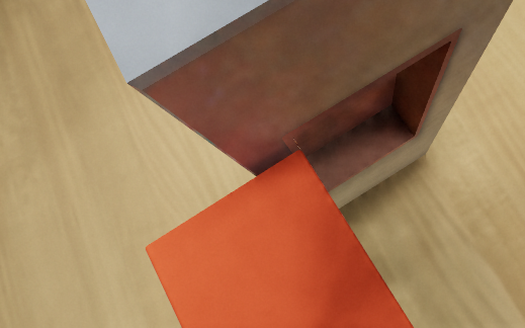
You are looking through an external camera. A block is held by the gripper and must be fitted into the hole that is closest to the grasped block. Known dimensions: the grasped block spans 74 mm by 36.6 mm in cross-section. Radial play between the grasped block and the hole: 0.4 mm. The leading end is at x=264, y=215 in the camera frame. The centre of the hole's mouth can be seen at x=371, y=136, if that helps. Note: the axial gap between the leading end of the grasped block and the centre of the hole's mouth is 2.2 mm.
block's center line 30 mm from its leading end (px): x=321, y=314
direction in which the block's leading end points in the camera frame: [-0.53, -0.80, 0.30]
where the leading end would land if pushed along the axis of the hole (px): x=260, y=208
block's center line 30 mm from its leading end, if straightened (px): x=319, y=315
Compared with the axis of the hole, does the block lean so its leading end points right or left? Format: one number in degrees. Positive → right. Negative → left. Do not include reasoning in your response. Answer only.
-0.8
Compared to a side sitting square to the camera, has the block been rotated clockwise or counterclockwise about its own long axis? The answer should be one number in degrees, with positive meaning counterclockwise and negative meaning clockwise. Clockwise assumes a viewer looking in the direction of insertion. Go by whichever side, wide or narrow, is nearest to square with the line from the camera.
8.2
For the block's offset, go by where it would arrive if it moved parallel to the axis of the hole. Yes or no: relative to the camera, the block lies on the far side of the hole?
Yes
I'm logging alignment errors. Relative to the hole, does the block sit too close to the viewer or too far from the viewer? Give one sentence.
It sits too far from the viewer.
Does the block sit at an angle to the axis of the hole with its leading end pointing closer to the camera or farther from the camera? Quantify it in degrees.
farther, 0.5°
